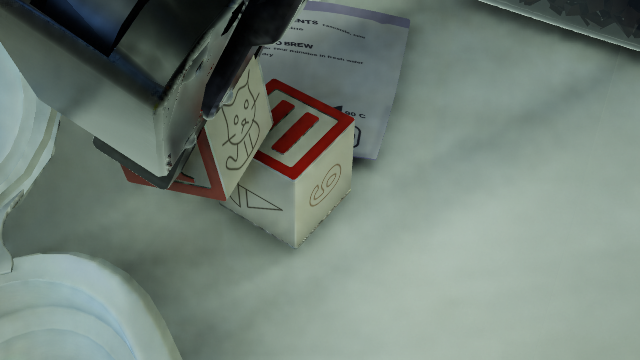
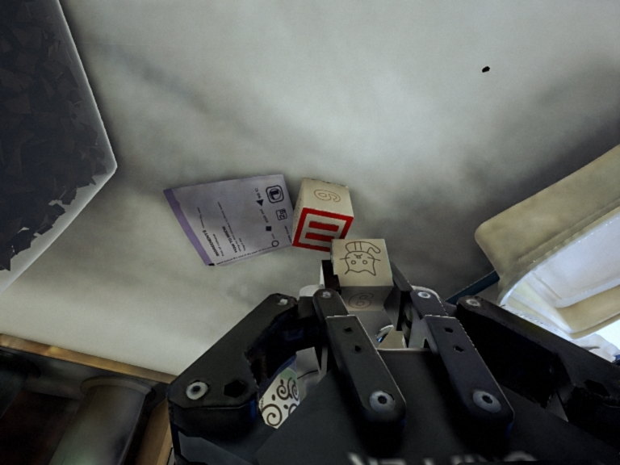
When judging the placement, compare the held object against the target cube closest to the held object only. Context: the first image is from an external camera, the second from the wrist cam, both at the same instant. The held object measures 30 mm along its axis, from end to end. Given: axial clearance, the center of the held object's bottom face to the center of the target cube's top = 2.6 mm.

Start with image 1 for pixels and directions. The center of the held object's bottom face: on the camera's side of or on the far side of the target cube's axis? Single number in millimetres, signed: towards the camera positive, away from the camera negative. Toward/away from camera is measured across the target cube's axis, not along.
10.7
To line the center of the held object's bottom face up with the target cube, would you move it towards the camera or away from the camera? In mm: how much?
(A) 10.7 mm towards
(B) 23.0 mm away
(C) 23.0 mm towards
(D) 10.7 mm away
D
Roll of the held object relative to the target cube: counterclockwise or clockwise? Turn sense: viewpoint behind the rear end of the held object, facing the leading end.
Counterclockwise
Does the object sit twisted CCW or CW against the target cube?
It sits twisted 15° CCW.
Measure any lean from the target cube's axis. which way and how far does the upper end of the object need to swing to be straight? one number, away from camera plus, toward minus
-5°
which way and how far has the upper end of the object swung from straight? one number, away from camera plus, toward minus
+5°
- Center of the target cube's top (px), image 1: [283, 125]
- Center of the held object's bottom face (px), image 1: [202, 152]
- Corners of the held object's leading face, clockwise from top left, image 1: [180, 109], [274, 124], [227, 202], [126, 181]
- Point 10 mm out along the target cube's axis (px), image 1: [282, 99]
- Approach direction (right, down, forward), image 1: [-0.02, 0.66, 0.75]
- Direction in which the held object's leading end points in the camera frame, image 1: [0.13, 0.70, 0.70]
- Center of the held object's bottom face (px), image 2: [354, 253]
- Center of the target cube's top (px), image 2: [321, 232]
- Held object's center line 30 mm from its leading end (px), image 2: [360, 299]
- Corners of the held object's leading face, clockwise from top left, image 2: [331, 238], [384, 238], [375, 266], [328, 267]
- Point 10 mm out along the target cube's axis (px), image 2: [322, 244]
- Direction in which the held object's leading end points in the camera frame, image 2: [-0.01, -0.77, 0.63]
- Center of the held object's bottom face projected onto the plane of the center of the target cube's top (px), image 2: [354, 250]
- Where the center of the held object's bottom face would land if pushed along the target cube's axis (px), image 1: [203, 159]
